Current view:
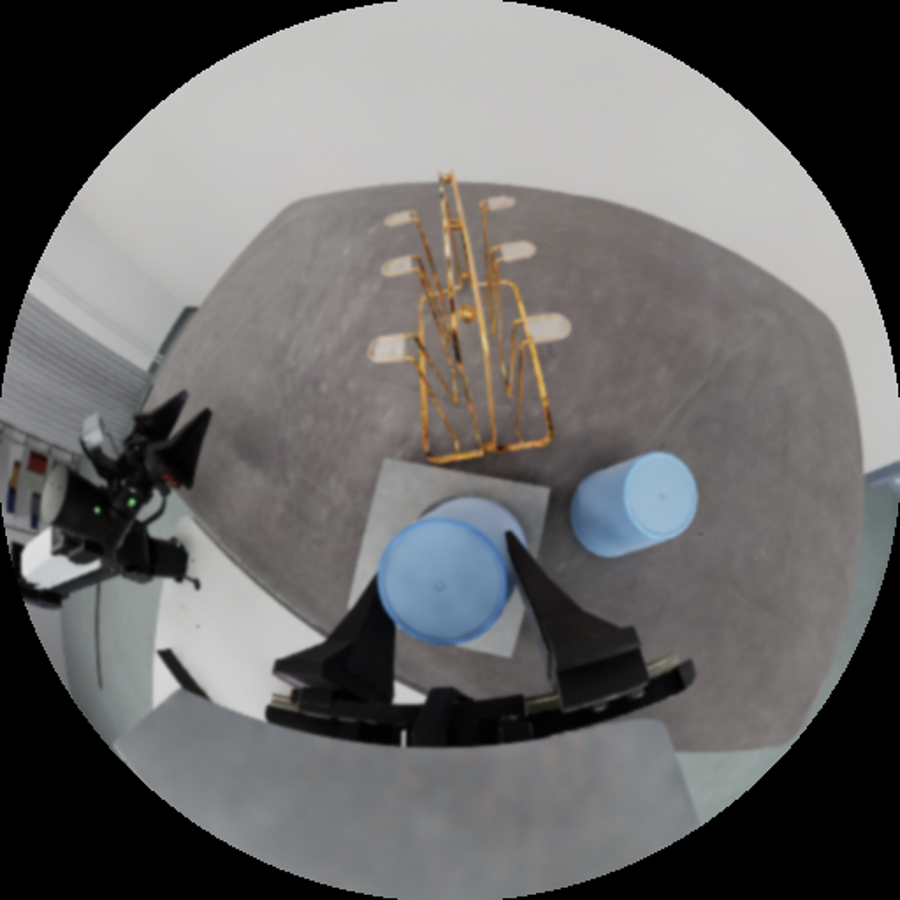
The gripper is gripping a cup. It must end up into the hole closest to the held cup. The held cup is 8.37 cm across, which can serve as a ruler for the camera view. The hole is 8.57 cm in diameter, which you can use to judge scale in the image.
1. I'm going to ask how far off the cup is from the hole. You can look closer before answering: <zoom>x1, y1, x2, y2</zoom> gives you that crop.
<zoom>330, 440, 600, 710</zoom>
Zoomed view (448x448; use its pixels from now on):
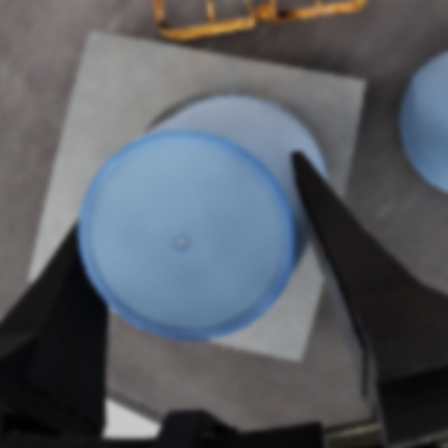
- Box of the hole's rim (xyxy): [129, 92, 309, 270]
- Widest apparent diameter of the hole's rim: 181 px
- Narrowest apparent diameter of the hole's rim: 178 px
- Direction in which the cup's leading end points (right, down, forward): [0.18, 0.20, 0.96]
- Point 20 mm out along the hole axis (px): [210, 182]
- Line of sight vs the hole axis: 9°
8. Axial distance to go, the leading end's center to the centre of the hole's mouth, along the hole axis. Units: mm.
Hard to tell when looking along the axis: about 0 to 12 mm. A side view would settle it.
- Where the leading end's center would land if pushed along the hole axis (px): [234, 186]
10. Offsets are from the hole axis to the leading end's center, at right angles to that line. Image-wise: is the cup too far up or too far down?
Too far down
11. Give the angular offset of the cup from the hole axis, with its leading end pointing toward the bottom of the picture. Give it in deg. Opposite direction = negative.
-5
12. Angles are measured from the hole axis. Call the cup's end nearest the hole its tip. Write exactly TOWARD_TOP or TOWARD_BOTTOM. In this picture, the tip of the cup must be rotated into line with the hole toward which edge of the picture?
TOWARD_BOTTOM
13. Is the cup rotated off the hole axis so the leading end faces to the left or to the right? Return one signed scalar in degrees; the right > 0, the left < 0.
0
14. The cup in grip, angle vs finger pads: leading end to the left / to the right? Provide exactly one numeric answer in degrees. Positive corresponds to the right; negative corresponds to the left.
0
